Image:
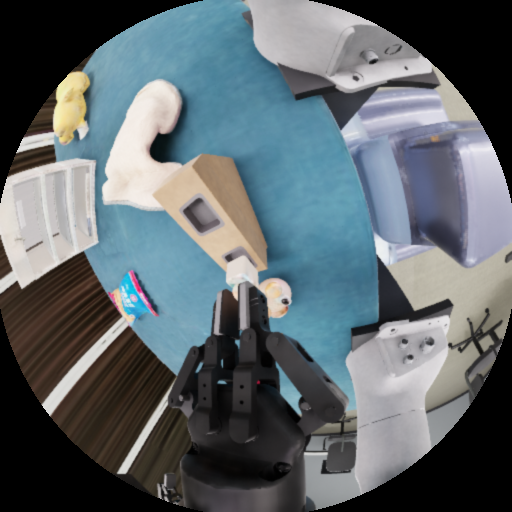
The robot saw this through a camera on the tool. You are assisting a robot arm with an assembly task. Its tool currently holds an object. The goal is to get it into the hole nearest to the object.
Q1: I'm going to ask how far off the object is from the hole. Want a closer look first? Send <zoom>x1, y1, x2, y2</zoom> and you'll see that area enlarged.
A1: <zoom>160, 210, 280, 330</zoom>
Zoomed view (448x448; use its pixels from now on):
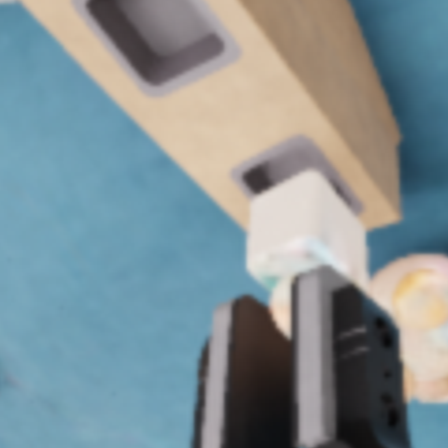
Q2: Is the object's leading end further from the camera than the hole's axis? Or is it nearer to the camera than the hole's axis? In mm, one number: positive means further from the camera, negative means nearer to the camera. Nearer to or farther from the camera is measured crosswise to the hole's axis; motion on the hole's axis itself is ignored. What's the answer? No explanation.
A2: -18.8
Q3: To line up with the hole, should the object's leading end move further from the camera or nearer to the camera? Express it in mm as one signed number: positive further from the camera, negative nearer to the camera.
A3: 18.8
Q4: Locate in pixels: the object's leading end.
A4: (306, 213)
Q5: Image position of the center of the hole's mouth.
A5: (294, 190)
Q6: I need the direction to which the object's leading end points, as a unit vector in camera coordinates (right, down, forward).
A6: [-0.02, -0.75, 0.67]
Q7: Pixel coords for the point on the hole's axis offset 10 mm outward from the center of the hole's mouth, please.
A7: (292, 219)
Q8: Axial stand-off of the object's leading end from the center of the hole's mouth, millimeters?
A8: 21.9 mm
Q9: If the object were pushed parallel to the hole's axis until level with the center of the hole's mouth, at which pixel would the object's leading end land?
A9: (310, 146)
